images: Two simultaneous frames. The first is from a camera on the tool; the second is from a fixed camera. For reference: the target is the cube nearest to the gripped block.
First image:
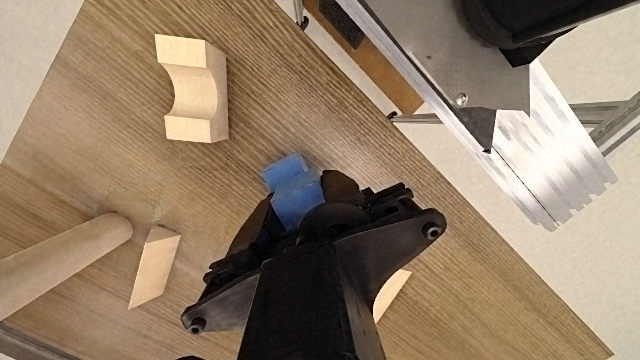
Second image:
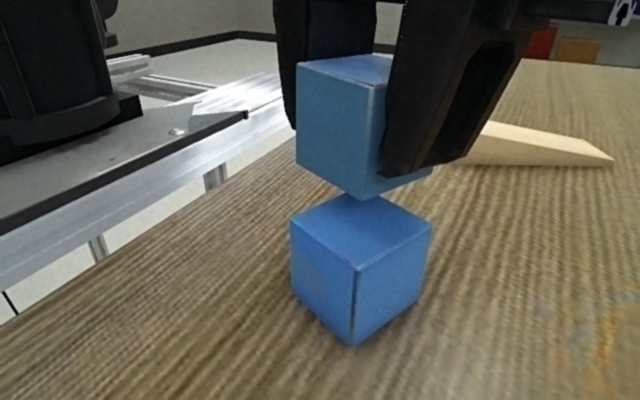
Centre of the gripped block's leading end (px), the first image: [306, 193]
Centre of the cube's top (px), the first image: [288, 183]
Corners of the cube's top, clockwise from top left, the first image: [259, 173], [296, 155], [315, 192], [280, 208]
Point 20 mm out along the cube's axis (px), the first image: [284, 192]
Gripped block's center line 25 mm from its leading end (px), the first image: [305, 209]
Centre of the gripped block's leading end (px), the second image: [362, 168]
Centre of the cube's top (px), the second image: [359, 220]
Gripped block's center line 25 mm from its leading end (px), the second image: [371, 84]
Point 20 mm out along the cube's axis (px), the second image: [364, 155]
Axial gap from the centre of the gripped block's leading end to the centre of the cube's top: 9 mm
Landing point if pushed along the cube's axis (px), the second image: [360, 195]
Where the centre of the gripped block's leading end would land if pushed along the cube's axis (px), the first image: [306, 189]
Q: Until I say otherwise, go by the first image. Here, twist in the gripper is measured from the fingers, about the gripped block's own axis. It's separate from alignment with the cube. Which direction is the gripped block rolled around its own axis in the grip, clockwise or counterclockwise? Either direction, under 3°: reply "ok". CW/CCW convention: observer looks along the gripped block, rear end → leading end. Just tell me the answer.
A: ok
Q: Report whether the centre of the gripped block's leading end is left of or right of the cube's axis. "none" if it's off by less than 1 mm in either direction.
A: Right
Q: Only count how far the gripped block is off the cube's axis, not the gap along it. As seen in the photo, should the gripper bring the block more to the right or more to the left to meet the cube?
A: It should bring it more to the left.
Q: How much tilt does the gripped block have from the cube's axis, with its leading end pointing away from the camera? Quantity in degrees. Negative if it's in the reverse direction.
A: -1.5
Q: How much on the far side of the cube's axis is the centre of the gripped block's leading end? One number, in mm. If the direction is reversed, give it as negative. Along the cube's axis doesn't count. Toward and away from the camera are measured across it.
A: 2
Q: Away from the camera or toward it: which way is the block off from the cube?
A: away
